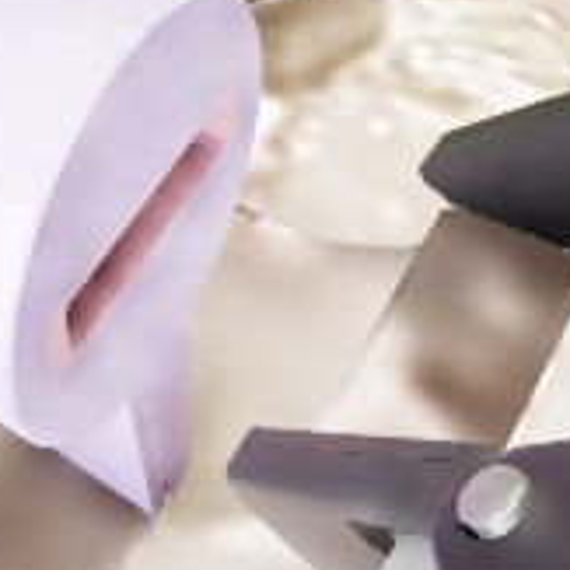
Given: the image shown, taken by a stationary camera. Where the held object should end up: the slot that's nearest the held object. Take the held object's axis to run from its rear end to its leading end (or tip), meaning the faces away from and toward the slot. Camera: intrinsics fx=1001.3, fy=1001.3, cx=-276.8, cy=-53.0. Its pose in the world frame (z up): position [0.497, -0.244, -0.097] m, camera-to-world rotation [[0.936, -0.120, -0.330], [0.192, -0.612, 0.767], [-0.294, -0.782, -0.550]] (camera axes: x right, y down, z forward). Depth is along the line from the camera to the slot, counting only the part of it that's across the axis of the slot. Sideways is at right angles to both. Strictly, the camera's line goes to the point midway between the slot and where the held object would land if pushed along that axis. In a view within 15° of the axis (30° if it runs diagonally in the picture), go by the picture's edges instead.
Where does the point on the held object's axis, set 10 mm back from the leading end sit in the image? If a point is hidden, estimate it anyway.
[474, 399]
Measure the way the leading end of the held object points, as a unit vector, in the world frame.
[-0.79, 0.61, 0.01]
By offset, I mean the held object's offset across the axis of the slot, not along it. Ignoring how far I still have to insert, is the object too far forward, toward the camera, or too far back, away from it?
It's too far back.
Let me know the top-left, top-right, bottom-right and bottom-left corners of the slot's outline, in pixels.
[224, 96], [225, 145], [72, 356], [63, 310]
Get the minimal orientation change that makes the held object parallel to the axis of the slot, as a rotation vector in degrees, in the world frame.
[0, -1, 2]
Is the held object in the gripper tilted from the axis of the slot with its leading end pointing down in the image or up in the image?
up
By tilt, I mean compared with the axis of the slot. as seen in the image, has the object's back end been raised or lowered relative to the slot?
it's been lowered.
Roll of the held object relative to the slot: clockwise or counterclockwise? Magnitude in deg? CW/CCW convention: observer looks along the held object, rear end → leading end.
counterclockwise, 9 deg
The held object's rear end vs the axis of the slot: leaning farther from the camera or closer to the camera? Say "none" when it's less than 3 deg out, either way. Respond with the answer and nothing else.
none
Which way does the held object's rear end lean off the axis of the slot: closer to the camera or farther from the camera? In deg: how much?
closer, 1 deg
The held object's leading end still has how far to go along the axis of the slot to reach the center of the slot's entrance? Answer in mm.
25.3 mm
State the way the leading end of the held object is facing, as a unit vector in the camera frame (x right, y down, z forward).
[-0.63, -0.29, 0.72]
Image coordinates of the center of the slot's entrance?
[151, 220]
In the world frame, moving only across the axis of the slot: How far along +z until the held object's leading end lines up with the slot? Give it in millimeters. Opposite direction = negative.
+3.6
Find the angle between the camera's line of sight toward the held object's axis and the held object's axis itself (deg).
81 deg
